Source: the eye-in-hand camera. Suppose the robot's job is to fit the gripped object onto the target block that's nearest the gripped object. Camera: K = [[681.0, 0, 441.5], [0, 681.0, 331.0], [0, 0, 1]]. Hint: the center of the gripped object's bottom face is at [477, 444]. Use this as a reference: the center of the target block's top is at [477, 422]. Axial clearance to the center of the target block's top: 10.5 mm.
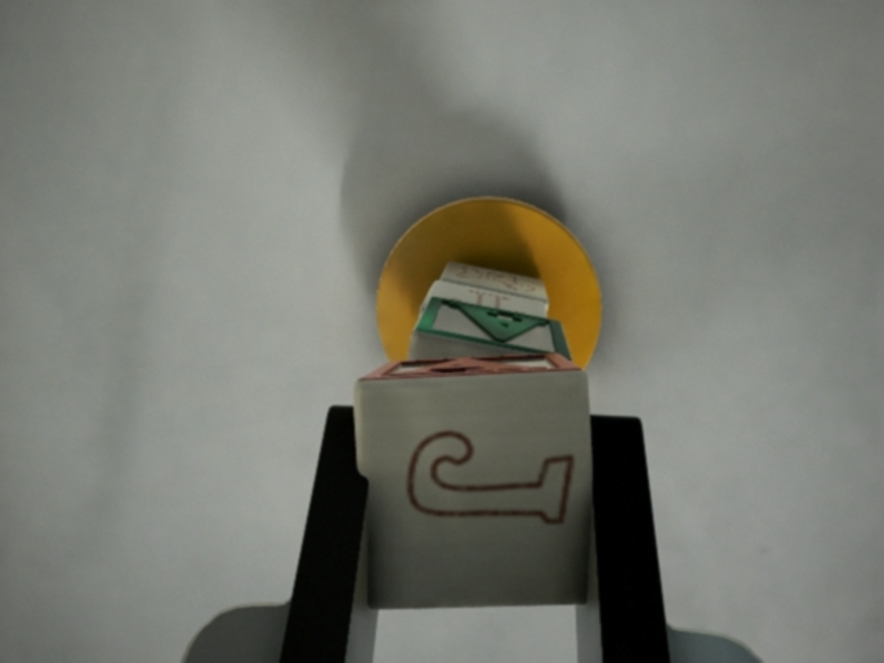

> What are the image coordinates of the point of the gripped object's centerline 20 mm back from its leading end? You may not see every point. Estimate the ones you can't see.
[475, 473]
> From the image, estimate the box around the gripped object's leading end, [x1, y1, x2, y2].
[385, 352, 570, 535]
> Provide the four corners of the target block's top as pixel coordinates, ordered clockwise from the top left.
[410, 328], [576, 361], [540, 510], [385, 478]
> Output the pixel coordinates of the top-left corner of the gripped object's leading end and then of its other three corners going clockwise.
[385, 361], [562, 352], [570, 529], [395, 535]
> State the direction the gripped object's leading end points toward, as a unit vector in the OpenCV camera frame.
[0.06, -0.04, 1.00]
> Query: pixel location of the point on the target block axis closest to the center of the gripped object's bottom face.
[474, 446]
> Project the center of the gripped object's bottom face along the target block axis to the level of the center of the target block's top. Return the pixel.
[479, 421]
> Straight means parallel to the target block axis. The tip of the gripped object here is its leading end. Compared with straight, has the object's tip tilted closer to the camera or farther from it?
Farther from the camera.
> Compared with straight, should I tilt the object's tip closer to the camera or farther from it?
Closer to the camera.
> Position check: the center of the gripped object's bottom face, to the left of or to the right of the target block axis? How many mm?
right, 0.5 mm
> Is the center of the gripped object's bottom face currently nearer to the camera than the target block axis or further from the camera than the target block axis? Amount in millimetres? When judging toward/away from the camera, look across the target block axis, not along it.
nearer, 0.3 mm
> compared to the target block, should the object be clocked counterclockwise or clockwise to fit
clockwise
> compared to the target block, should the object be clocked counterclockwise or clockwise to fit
clockwise
